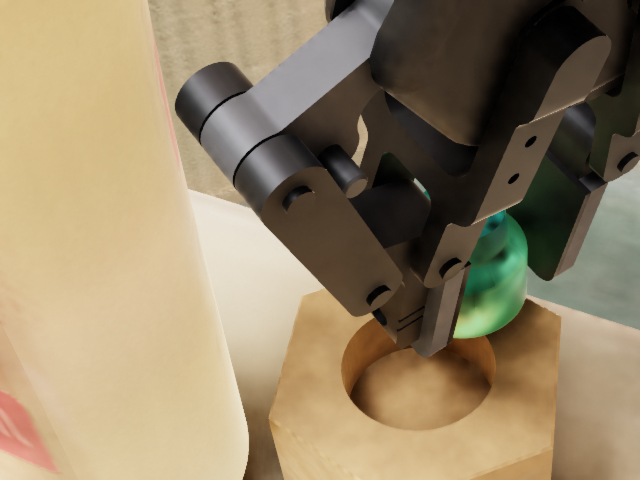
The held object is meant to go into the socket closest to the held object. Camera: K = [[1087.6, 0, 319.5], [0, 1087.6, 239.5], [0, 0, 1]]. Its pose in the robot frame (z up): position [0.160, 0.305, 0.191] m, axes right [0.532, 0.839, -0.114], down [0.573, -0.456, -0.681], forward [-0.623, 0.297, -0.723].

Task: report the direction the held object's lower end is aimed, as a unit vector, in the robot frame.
[0.00, -0.01, -1.00]

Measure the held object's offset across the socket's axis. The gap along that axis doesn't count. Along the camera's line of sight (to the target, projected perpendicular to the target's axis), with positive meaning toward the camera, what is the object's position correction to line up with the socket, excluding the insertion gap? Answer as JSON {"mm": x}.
{"mm": 20.2}

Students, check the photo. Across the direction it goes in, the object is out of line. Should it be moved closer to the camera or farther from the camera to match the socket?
Closer

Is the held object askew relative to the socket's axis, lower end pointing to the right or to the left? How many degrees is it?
left, 1 degree

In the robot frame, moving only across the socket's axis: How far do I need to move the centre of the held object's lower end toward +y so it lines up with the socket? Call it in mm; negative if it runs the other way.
-20.8

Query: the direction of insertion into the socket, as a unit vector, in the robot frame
[0.00, 0.00, -1.00]

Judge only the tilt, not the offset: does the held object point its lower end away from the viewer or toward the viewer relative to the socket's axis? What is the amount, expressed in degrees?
0 degrees

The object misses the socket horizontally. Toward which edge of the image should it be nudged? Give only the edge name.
left

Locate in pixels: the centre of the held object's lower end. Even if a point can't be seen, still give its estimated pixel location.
(461, 289)

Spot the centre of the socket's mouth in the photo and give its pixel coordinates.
(417, 365)

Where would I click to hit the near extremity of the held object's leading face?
(465, 340)

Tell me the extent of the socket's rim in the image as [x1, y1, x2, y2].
[341, 305, 495, 430]

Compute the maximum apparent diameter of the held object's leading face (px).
130 px

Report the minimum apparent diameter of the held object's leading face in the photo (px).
97 px

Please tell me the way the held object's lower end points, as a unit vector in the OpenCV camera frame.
[0.10, 0.68, 0.72]

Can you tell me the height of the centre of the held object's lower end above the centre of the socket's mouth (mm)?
2.8 mm

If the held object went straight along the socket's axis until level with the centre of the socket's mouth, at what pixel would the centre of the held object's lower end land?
(461, 297)

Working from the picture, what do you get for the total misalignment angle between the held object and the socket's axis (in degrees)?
1 degree
